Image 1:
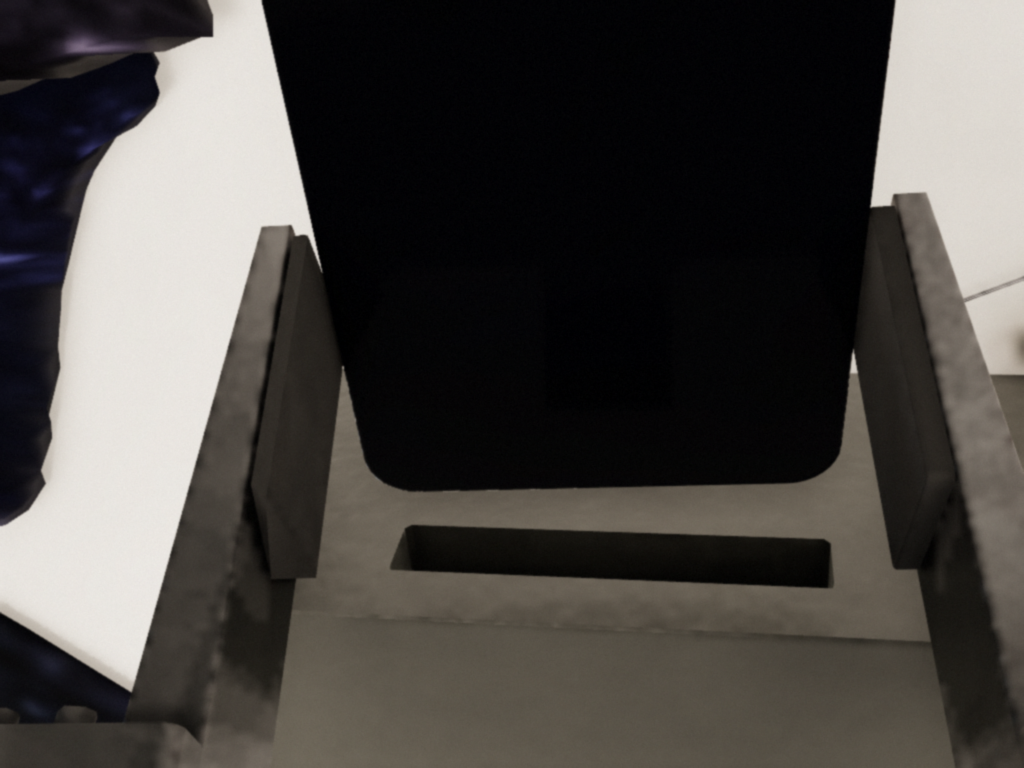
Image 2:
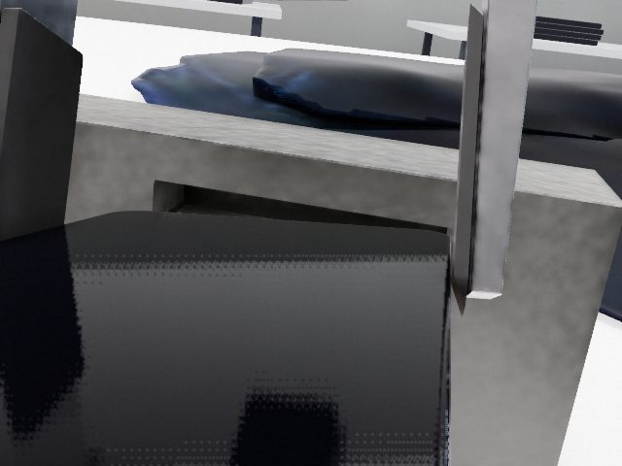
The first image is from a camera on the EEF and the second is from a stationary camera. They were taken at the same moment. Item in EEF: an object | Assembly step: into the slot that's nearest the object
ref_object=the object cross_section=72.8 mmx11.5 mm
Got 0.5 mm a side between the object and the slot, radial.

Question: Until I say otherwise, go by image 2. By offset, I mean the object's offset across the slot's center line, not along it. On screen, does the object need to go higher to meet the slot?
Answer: No

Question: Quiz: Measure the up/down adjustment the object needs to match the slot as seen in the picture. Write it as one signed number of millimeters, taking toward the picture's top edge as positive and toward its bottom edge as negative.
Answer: -2 mm

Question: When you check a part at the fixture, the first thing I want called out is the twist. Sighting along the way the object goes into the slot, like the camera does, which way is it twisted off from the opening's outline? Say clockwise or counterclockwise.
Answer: counterclockwise

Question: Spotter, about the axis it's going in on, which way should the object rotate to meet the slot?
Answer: Clockwise

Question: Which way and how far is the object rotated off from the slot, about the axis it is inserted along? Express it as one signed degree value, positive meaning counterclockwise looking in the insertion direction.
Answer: +6°

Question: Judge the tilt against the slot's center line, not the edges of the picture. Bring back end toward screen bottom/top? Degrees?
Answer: Toward screen bottom, 9°

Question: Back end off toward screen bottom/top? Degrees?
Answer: Toward screen top, 9°
